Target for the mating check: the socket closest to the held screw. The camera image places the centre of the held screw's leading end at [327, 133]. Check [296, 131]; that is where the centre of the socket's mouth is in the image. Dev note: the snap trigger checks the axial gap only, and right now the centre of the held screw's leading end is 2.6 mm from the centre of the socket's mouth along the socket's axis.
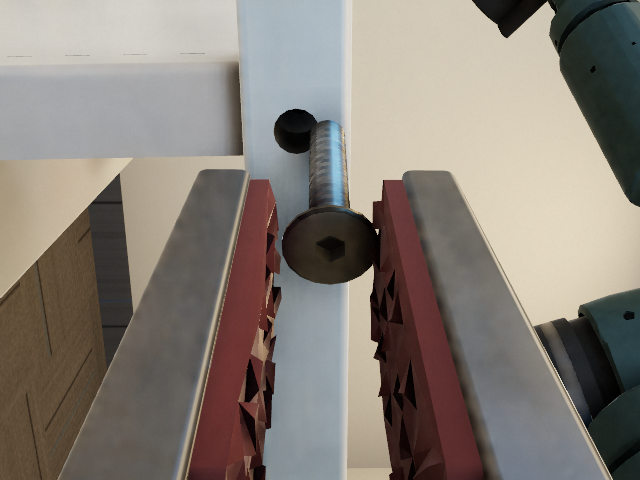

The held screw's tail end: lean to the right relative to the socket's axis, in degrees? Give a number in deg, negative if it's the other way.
-1
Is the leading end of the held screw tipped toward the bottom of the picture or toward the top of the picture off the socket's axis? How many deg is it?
Up, 14 degrees
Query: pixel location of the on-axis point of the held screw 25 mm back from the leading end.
[330, 244]
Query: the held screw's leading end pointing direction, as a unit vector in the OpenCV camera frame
[0.00, -0.60, 0.80]
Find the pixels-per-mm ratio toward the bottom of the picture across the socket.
7.0
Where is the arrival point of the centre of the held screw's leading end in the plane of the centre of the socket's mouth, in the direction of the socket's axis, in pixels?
[326, 129]
